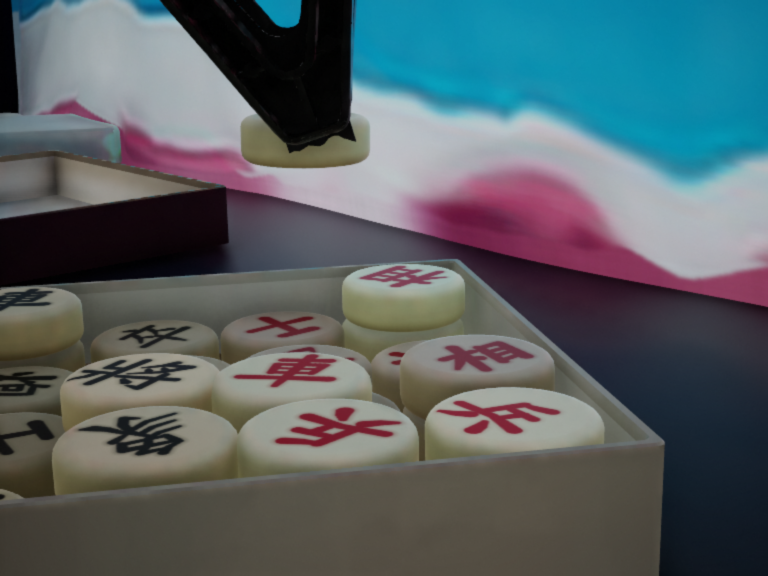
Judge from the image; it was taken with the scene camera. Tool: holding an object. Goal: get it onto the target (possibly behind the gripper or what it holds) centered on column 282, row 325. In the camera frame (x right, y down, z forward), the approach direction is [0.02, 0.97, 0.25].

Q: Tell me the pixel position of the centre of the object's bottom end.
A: (305, 160)
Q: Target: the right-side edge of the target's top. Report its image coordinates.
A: (343, 323)
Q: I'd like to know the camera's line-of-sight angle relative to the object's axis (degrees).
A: 82
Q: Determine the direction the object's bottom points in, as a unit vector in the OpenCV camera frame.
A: [0.00, 0.97, 0.25]
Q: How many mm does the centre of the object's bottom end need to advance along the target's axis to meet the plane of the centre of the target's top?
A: 36 mm
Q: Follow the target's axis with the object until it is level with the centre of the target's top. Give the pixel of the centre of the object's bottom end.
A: (311, 325)
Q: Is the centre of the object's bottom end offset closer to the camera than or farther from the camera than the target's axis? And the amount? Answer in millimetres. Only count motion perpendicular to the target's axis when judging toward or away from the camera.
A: 1 mm closer
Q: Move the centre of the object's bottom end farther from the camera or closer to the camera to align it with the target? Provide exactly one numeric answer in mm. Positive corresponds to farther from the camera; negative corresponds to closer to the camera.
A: +1
